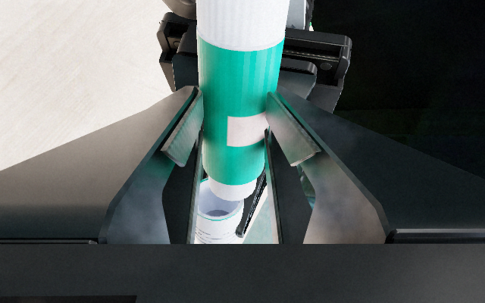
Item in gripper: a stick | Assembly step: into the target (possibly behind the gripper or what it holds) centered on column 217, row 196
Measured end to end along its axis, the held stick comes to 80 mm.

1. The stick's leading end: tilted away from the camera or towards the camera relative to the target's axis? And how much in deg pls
towards, 1°
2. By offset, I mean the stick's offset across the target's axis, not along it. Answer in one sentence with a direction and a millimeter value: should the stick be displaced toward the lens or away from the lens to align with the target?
It should be displaced 2.6 mm away from the lens.
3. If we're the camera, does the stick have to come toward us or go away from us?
away from us
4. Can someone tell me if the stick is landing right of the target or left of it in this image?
It's landing right of it.
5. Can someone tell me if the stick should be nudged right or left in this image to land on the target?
It should be nudged left.
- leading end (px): x=232, y=181
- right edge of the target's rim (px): x=240, y=196
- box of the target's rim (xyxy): [193, 178, 240, 216]
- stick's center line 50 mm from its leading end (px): x=238, y=78
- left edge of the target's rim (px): x=193, y=196
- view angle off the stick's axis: 39°
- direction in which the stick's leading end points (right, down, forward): [-0.06, 0.70, 0.72]
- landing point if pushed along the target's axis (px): x=231, y=201
